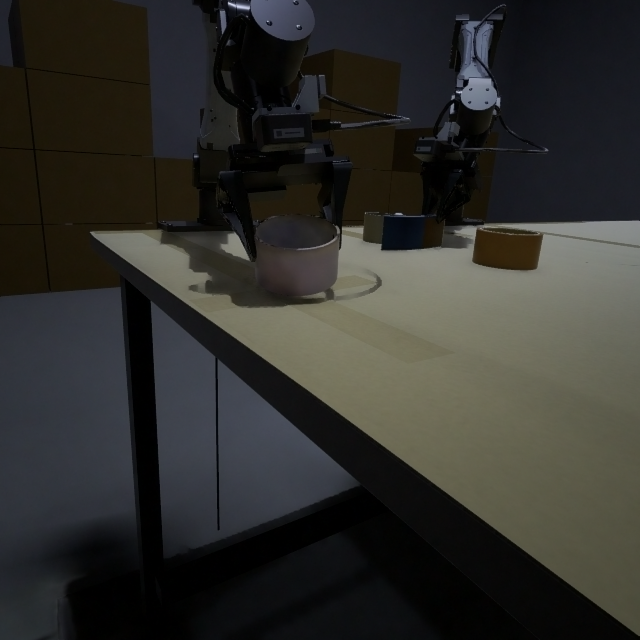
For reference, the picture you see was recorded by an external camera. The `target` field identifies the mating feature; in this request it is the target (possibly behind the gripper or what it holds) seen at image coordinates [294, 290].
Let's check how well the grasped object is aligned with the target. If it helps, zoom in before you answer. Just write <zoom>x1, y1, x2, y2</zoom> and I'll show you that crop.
<zoom>100, 50, 450, 400</zoom>
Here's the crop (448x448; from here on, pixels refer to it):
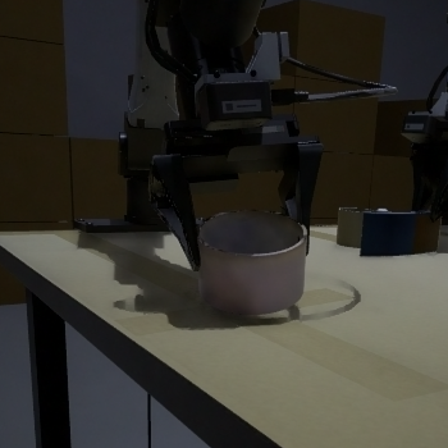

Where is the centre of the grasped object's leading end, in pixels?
(251, 287)

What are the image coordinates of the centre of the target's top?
(248, 307)

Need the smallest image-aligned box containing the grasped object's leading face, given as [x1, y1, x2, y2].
[199, 263, 303, 315]

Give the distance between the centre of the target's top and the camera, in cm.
49.9 cm

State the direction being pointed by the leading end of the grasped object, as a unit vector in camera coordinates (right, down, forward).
[-0.03, 0.82, 0.57]

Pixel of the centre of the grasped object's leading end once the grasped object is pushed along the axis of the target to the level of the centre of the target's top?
(250, 307)

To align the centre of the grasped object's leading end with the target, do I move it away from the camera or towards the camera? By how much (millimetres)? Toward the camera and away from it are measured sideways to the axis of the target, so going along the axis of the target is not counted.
Can't tell exactly from this view: probably between 13 mm towards and 5 mm away. A closer look or another angle would help.

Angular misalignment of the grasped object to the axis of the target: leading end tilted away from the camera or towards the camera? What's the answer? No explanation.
away

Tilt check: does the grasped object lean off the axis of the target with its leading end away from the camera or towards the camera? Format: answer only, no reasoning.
away

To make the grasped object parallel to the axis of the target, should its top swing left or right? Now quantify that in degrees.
right, 2°

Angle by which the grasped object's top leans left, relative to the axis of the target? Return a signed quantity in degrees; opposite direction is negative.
2

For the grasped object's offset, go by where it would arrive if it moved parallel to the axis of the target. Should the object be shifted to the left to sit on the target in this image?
Yes

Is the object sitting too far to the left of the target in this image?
No
